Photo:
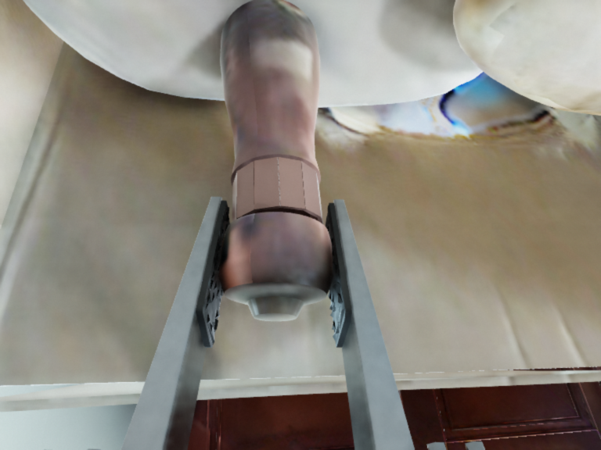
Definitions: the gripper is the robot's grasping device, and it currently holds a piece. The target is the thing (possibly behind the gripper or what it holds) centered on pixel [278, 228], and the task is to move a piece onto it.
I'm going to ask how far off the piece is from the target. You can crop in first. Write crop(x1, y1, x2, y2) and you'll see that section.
crop(170, 150, 370, 350)
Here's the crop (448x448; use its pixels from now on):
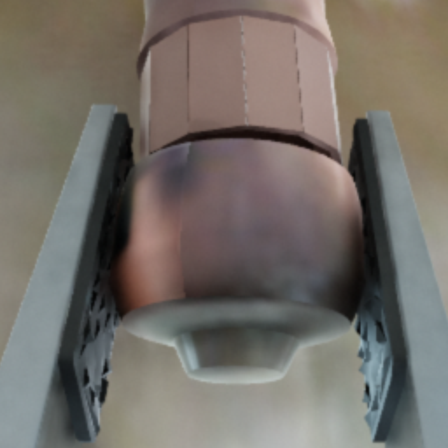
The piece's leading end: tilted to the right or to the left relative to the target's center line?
Right
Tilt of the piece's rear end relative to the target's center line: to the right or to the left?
Left
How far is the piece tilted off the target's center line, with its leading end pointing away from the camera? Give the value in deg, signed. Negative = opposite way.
0
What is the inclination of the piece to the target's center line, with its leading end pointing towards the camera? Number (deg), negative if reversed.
0
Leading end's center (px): (241,191)
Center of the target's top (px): (243,175)
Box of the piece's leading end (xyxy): [124, 137, 356, 232]
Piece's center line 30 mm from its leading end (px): (235,372)
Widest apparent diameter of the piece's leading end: 232 px
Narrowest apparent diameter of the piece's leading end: 94 px
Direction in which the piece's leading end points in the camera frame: [0.00, -0.90, 0.43]
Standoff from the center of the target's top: 3 mm
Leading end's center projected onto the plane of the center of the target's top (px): (240,176)
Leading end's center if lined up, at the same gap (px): (244,190)
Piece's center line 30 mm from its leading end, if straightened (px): (249,371)
